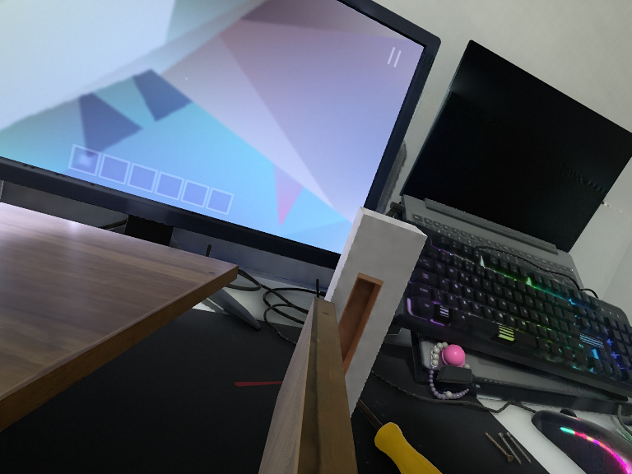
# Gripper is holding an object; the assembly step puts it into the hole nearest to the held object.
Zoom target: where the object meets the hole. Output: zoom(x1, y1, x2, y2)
zoom(150, 154, 470, 474)
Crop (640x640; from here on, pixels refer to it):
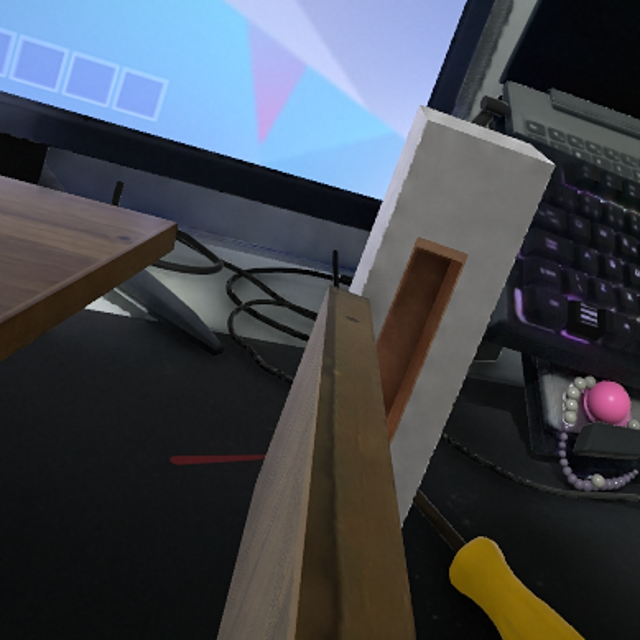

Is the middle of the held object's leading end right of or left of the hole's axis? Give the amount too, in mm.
26.6 mm left

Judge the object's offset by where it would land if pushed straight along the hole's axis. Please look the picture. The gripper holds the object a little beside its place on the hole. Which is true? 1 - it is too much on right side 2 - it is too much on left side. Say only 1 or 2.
2

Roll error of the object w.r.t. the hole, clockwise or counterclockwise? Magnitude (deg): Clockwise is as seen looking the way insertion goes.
0.4° clockwise

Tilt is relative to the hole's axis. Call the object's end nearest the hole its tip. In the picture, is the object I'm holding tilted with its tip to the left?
Yes

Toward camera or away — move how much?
8.6 mm toward the camera.

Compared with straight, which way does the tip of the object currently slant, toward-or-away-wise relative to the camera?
Away from the camera
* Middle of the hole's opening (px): (400, 351)
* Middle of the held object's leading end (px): (312, 392)
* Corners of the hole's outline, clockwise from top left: (416, 246), (462, 262), (386, 450), (342, 434)
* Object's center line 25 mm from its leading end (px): (308, 425)
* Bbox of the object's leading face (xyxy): [255, 284, 370, 499]
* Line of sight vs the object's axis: 19.9°
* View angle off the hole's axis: 25.2°
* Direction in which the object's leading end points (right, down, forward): [0.02, -0.06, 1.00]
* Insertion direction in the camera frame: [0.05, -0.20, 0.98]
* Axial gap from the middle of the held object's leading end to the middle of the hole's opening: 13.0 mm
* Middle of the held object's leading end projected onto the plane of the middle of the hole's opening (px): (315, 372)
